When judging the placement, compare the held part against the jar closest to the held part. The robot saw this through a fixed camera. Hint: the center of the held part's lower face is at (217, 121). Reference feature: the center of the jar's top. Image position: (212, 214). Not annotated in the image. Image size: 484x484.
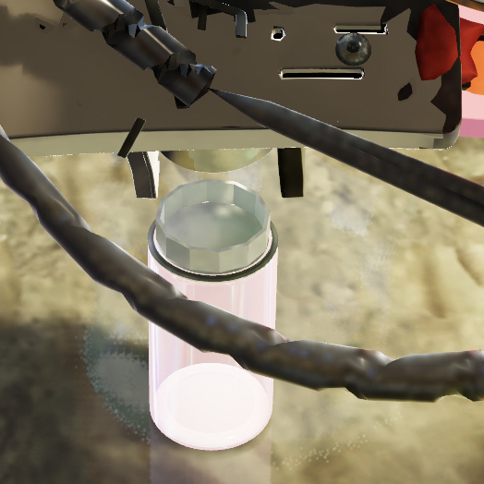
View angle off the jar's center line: 50°
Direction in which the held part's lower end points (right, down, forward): [0.07, 0.61, 0.79]
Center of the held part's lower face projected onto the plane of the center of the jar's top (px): (217, 210)
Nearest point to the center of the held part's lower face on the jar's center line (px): (213, 125)
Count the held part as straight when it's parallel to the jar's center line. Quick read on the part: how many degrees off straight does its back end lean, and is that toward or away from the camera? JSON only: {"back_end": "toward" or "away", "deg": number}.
{"back_end": "toward", "deg": 10}
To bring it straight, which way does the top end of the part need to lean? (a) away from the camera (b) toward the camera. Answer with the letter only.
a
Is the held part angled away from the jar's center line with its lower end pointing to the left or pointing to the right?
Right
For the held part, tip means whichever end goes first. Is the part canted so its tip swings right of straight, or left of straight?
Right
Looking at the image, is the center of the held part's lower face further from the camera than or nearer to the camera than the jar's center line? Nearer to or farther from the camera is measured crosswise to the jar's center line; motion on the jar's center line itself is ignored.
Further
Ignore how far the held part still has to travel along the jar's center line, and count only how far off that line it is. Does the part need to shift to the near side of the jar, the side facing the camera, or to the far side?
near
